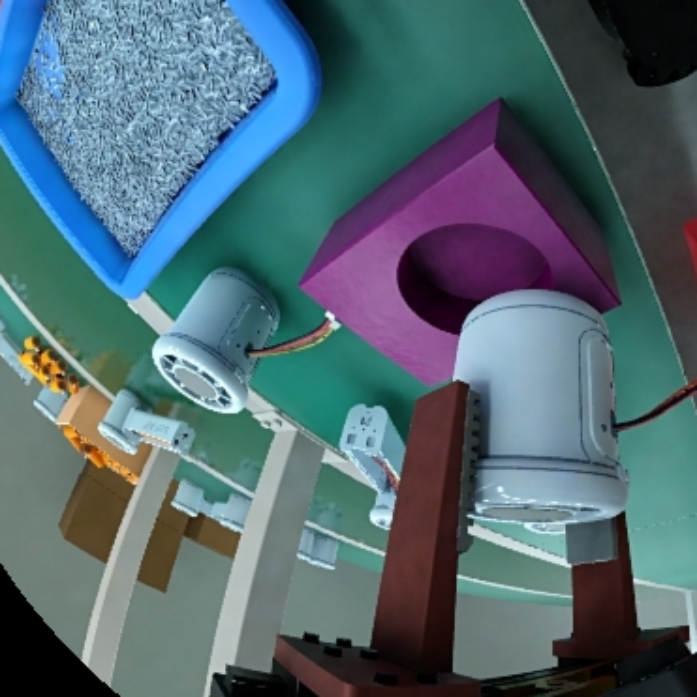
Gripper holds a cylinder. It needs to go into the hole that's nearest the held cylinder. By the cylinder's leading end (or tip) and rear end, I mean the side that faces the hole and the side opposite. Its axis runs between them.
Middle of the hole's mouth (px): x=474, y=287
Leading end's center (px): x=535, y=329
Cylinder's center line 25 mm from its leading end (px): x=532, y=394
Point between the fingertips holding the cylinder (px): x=527, y=430
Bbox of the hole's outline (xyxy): [396, 223, 553, 337]
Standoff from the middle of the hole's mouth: 4 mm
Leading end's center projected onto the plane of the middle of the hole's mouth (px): x=535, y=320

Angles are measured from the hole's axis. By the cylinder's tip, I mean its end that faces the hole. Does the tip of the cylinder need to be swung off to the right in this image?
No.

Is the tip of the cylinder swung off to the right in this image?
Yes.

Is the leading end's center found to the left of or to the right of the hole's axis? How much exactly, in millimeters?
21 mm right

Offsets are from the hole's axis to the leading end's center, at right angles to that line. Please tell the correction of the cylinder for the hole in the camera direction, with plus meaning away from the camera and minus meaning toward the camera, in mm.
-15 mm

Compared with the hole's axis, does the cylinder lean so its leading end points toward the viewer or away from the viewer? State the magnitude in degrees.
9° toward

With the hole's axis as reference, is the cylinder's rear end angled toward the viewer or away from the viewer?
Away
